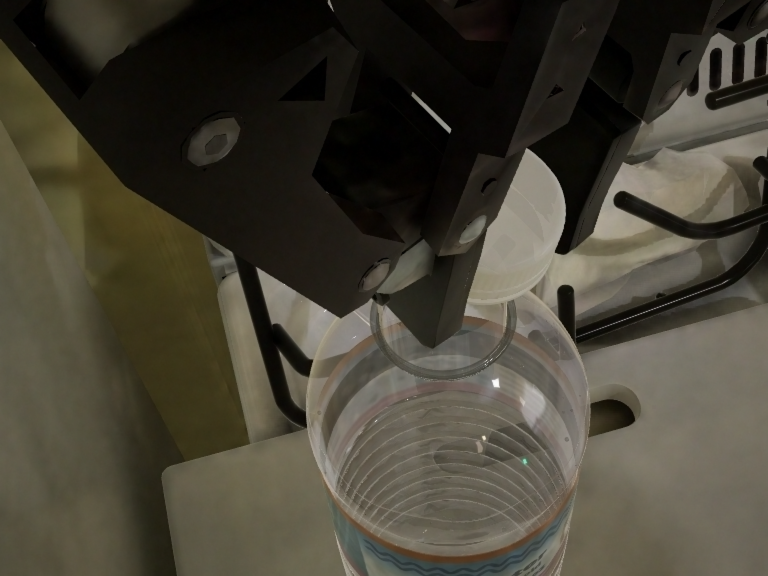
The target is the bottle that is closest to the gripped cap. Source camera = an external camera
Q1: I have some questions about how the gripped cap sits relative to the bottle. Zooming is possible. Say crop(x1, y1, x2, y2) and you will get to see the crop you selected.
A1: crop(300, 80, 650, 430)
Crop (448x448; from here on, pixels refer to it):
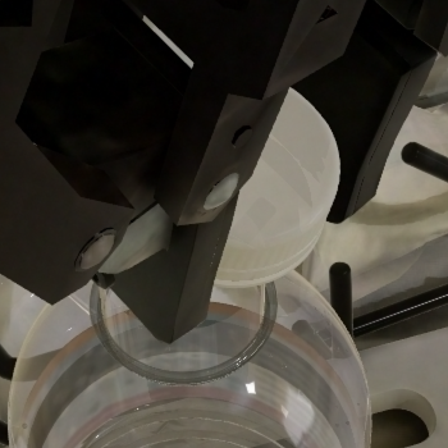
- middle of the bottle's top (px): (183, 298)
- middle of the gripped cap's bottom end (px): (226, 197)
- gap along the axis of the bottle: 16.7 mm
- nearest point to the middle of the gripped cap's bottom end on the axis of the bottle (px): (180, 234)
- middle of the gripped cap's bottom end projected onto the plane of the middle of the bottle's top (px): (225, 263)
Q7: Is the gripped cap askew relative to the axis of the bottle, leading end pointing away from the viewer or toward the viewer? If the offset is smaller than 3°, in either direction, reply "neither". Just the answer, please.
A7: away
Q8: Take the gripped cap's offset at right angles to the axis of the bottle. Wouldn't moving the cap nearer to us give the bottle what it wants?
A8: Yes
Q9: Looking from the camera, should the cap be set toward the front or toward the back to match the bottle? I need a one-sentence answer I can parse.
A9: It should be set toward the front.
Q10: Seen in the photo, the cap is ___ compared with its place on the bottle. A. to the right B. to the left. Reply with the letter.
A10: A
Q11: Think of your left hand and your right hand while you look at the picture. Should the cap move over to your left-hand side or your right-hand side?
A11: It should move over to the left-hand side.
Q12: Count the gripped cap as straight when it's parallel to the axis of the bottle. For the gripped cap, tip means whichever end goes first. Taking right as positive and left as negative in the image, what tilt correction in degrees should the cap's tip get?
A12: 9°
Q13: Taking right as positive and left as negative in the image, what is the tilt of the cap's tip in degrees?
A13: -9°
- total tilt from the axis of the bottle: 12°
